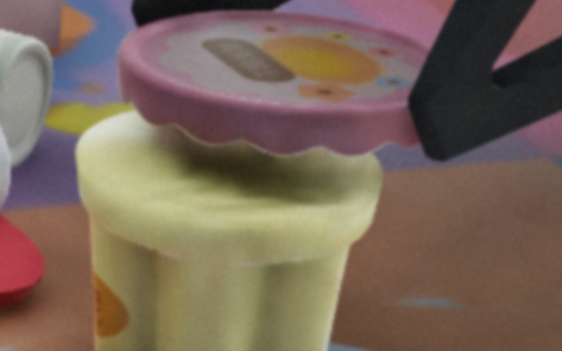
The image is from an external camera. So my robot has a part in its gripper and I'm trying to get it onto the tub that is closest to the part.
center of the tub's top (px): (229, 161)
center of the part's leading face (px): (284, 104)
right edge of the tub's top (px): (384, 176)
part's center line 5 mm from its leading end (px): (286, 76)
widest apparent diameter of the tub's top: 308 px
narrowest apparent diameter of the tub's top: 117 px
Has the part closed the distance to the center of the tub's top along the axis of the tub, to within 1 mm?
no
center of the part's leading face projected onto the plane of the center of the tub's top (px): (281, 139)
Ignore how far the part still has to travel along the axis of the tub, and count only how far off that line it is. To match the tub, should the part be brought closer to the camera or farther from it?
Closer
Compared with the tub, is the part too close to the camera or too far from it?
Too far
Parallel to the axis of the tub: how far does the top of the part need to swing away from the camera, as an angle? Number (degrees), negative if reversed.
-4
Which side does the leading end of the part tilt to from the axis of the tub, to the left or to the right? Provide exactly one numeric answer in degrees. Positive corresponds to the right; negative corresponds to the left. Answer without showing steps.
1
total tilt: 4 deg
